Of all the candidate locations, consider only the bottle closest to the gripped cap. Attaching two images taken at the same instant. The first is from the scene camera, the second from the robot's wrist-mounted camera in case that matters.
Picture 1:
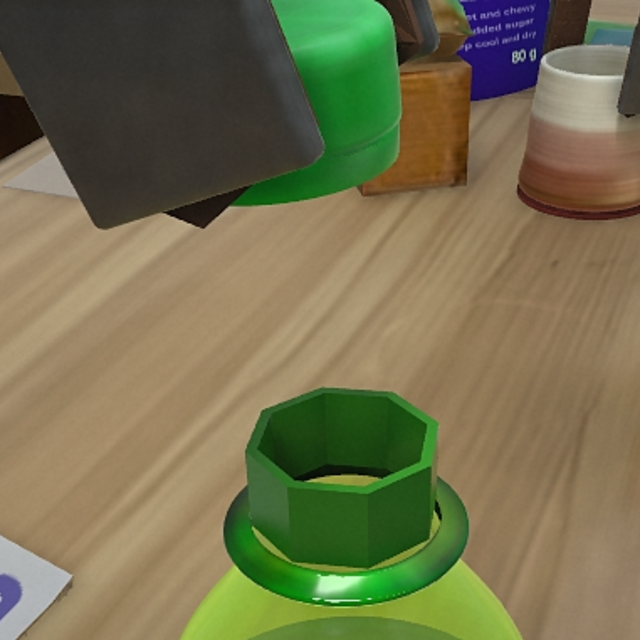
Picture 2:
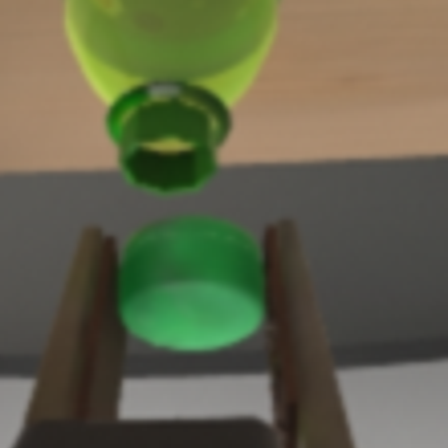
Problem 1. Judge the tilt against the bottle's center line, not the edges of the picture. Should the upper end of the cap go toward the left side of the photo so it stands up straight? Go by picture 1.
No

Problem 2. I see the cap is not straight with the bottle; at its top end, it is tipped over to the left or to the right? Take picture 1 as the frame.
It is tipped to the left.

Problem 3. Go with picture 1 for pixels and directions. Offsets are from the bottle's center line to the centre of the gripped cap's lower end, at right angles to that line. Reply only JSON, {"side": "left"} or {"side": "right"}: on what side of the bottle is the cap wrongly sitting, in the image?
{"side": "left"}

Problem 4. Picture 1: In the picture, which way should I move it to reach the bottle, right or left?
right

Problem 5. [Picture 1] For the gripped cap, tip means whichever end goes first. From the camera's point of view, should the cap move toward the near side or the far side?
Toward the near side.
